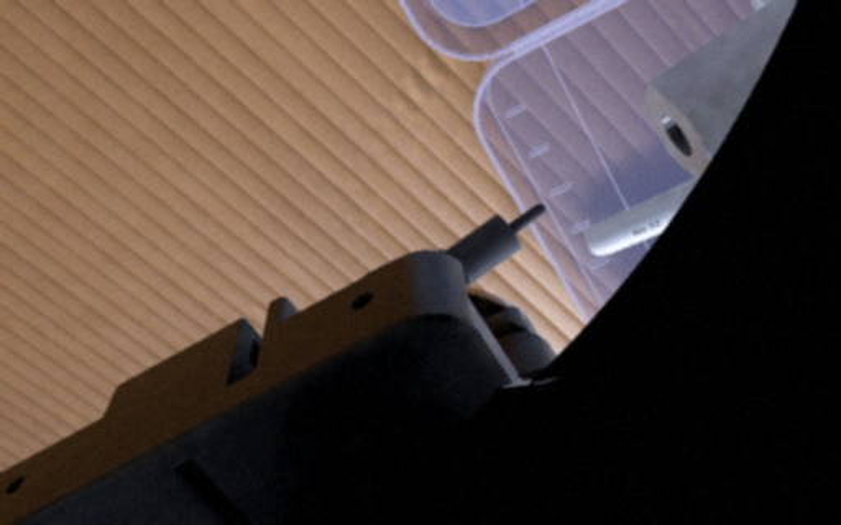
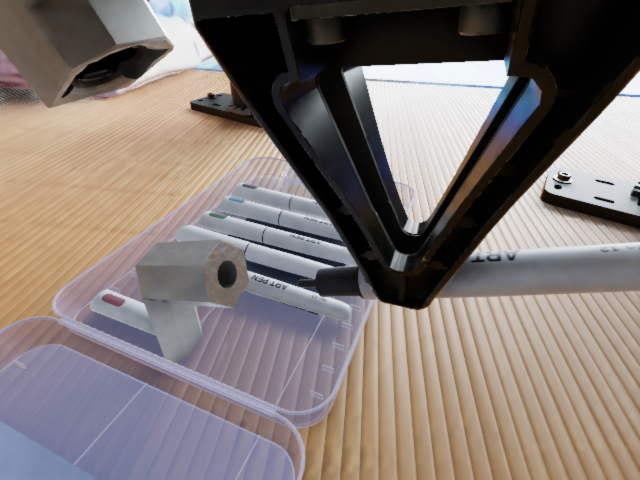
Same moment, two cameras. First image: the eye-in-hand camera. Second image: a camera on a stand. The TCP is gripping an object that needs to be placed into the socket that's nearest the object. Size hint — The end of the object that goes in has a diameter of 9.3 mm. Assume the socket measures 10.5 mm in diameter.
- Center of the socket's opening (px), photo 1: (676, 136)
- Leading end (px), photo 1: (544, 206)
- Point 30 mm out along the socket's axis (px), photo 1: (559, 212)
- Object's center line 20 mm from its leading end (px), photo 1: (469, 259)
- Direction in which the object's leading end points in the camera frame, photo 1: [0.81, -0.58, 0.06]
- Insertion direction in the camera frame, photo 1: [0.84, -0.55, -0.02]
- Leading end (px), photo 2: (298, 283)
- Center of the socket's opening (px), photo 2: (227, 274)
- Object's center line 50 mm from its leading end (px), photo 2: (456, 274)
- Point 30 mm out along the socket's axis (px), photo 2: (295, 275)
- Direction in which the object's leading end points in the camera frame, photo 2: [-0.86, 0.11, 0.51]
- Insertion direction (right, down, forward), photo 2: [-0.88, 0.04, 0.47]
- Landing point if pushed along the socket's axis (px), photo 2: (225, 281)
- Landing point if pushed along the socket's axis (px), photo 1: (668, 124)
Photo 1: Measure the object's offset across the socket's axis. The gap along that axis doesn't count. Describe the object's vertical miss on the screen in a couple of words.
Too far up
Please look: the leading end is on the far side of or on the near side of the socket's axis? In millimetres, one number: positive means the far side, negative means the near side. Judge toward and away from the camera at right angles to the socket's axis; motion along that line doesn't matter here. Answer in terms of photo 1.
0
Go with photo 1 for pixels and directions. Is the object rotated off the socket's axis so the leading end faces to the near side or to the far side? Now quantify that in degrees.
Far side, 5°
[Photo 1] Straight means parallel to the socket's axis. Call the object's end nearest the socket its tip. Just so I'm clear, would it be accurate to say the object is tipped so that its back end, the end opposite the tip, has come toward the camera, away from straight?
Yes
